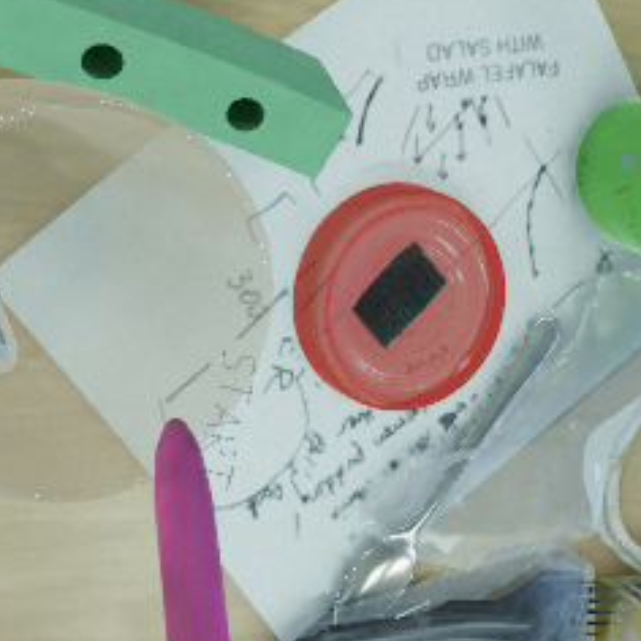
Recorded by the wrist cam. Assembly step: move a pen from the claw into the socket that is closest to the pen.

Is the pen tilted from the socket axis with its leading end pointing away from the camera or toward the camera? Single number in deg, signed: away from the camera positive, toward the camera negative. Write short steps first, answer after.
If it were straight, the pen would be seen about 39° from end-on
It's seen about 52° from end-on
Its rear end leans 52 - 39 = 13° away from the camera, so its leading end points toward the camera
Answer: -13
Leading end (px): (175, 419)
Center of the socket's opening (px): (102, 61)
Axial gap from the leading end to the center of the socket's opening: 166.5 mm
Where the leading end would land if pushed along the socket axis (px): (102, 68)
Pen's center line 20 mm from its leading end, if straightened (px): (188, 494)
